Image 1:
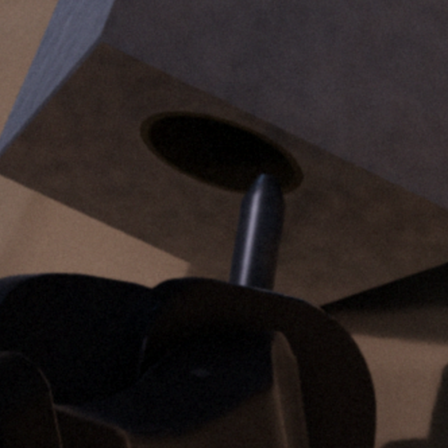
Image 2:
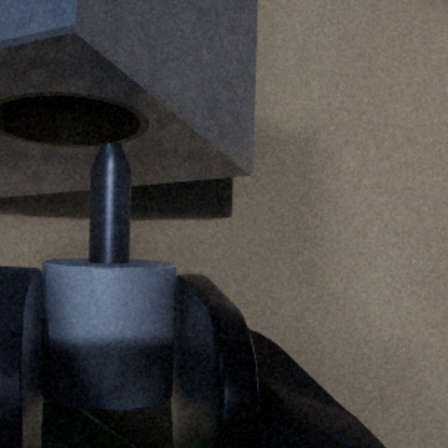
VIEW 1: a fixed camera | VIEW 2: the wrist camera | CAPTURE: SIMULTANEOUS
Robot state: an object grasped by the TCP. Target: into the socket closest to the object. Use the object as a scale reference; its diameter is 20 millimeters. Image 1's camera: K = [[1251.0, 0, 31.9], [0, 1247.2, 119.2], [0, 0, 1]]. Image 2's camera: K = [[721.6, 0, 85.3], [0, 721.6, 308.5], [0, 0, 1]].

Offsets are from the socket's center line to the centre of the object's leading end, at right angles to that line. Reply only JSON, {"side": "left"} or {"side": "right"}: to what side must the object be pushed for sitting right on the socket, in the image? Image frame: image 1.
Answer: {"side": "left"}

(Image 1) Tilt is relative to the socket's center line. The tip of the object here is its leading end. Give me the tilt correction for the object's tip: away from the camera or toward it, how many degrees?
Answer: Away from the camera, 8°

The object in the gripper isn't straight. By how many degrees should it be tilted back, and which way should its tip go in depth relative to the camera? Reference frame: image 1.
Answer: 8°, tip away from the camera

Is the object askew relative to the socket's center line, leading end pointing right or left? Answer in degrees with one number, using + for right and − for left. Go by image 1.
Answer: -9

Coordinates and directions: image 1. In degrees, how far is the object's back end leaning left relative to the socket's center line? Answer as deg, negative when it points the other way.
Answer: -9

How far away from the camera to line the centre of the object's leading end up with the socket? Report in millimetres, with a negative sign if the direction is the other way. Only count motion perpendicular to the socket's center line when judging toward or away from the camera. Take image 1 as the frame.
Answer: 2.1

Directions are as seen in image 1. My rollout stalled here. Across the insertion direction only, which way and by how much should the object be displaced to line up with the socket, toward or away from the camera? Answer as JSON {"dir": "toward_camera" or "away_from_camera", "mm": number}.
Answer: {"dir": "away_from_camera", "mm": 2.1}
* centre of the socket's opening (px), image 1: [220, 155]
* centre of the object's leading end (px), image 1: [268, 175]
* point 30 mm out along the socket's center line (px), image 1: [150, 353]
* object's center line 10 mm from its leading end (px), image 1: [257, 246]
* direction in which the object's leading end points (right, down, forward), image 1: [0.20, -0.94, 0.28]
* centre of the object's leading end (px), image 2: [111, 142]
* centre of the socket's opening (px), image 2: [65, 123]
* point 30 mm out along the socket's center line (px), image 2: [55, 335]
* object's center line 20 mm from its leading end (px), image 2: [108, 279]
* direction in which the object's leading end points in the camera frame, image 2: [0.02, -0.99, -0.14]
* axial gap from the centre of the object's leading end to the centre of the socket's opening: 1.5 mm
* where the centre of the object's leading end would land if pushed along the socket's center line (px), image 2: [111, 132]
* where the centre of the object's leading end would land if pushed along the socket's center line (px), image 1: [271, 165]
